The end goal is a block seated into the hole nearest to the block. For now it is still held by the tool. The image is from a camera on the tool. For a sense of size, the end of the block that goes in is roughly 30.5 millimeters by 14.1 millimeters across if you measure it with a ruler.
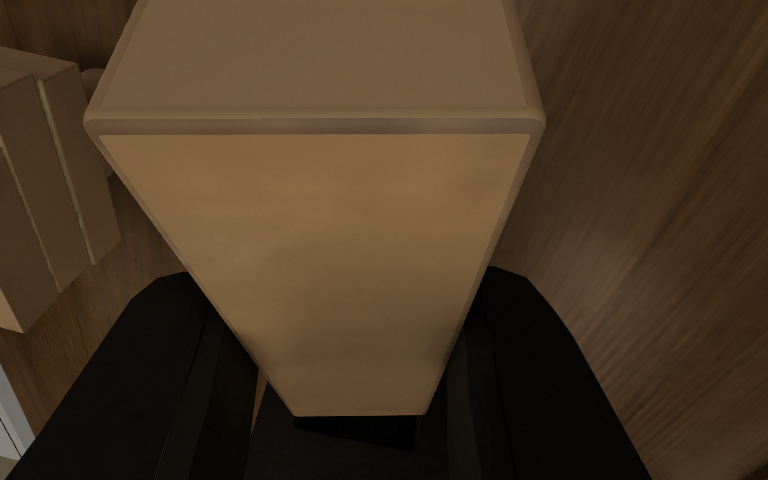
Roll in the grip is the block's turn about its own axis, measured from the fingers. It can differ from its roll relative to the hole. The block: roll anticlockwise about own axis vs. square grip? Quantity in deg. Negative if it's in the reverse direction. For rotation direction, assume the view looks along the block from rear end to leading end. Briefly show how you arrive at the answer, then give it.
Across its leading end, its midline runs from x=295, y=386 to x=424, y=384
Square in the fingers, that would run from x=295, y=385 to x=424, y=385
So it's rolled about 1° anticlockwise
Final answer: 1

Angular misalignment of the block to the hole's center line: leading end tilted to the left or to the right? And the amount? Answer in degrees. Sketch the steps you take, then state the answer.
Leading end at x=360, y=385
50 mm back along its center line: x=352, y=296
If it were straight, that would be at x=361, y=301
The difference has a component of 8.8 px to the left
At about 6.95 px/mm, that's 8.8 / 6.95 = 1.3 mm
Its rear end leans asin(1.3 / 50) = 1° that way, so its leading end points to the right
Final answer: right, 1°

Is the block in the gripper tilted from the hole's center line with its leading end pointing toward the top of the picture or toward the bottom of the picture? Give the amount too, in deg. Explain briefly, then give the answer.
Leading end at x=360, y=385
50 mm back along its center line: x=352, y=296
If it were straight, that would be at x=361, y=301
The difference has a component of 4.7 px toward the top of the picture
At about 6.42 px/mm, that's 4.7 / 6.42 = 0.7 mm
Its rear end leans asin(0.7 / 50) = 1° that way, so its leading end points toward the bottom of the picture
Final answer: down, 1°

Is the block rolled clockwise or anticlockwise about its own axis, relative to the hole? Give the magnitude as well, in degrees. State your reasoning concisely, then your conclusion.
Across its leading end, its midline runs from x=295, y=386 to x=424, y=384
Matched to the hole, that would run from x=298, y=373 to x=424, y=397
So it's rolled about 11° anticlockwise
Final answer: anticlockwise, 11°

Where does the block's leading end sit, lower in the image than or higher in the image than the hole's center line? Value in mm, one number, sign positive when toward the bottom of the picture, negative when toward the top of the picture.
-0.6
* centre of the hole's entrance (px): x=361, y=406
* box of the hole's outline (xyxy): [292, 363, 426, 453]
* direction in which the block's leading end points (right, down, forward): [-0.02, 0.52, 0.85]
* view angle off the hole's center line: 11°

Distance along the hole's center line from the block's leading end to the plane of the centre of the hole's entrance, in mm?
Can't tell exactly from nearly end-on: roughly 12 to 27 mm. A look from the side would settle it.
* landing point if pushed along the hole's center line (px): x=360, y=404
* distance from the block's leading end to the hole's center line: 0.6 mm
